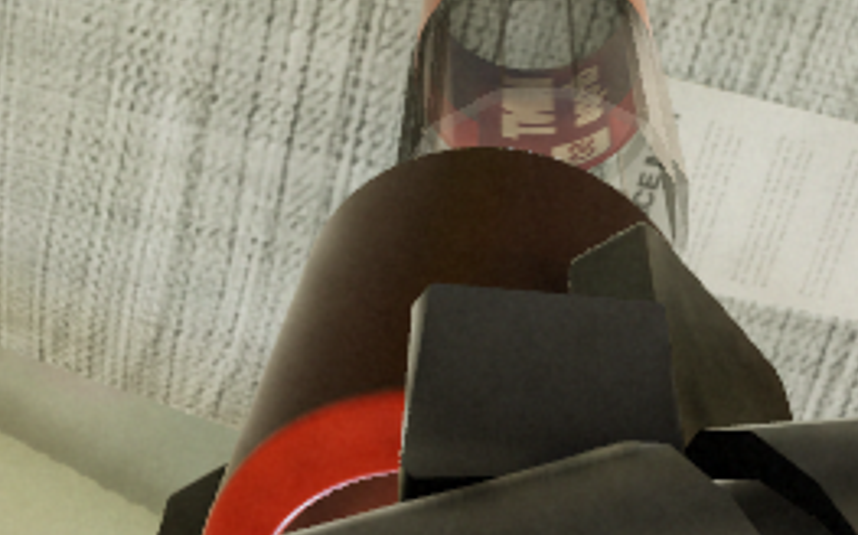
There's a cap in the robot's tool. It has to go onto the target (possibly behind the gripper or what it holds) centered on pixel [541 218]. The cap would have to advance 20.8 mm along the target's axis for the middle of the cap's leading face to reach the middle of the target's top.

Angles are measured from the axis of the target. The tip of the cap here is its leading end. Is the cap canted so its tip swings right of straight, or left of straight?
Right
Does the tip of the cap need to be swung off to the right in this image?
No.
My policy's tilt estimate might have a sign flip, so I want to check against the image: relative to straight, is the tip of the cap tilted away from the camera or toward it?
The tip is tilted away from the camera.
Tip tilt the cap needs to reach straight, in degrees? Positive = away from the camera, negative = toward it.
-3°
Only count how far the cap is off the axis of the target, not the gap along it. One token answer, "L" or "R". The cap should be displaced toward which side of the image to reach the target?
R
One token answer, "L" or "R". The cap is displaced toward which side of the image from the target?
L
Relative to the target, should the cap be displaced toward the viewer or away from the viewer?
Away from the viewer
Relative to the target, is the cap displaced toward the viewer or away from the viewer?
Toward the viewer
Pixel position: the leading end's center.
[496, 327]
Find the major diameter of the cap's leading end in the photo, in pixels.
402 px
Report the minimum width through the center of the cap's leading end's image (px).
344 px
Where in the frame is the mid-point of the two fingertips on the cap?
[477, 425]
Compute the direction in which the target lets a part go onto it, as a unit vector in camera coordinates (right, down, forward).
[0.02, -0.36, 0.93]
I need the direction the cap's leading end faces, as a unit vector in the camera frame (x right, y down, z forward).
[0.12, -0.30, 0.95]
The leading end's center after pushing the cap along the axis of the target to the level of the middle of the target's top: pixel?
[498, 210]
